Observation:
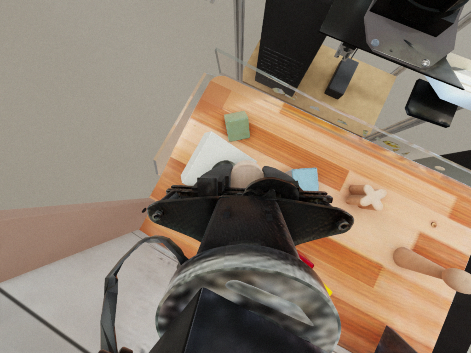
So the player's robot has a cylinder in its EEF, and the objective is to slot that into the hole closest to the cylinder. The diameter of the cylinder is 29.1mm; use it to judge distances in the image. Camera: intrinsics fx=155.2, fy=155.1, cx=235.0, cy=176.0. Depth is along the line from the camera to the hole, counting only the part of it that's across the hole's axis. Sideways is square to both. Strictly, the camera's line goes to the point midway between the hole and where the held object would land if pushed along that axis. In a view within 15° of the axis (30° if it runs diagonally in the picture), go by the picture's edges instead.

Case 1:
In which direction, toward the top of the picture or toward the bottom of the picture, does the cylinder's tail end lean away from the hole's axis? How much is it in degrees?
Down, 12°
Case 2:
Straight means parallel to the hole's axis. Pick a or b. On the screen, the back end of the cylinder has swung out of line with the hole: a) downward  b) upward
a
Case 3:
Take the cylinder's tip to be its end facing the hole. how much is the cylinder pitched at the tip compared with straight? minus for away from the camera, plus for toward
-22°
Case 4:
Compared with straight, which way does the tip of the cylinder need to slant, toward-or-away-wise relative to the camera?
Toward the camera
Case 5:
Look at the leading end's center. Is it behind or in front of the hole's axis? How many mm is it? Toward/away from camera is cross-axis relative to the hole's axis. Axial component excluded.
Behind, 14.6 mm
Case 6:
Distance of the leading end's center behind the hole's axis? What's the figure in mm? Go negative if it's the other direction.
14.6
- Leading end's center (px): [246, 175]
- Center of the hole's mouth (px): [225, 176]
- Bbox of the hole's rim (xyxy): [209, 160, 239, 190]
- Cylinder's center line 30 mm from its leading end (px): [246, 183]
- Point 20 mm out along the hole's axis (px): [232, 181]
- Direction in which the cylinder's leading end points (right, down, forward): [0.06, -0.21, 0.98]
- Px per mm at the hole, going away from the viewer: 1.0
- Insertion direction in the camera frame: [-0.36, -0.21, 0.91]
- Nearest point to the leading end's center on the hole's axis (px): [228, 178]
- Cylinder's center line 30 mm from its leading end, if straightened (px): [263, 183]
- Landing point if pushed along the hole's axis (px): [242, 173]
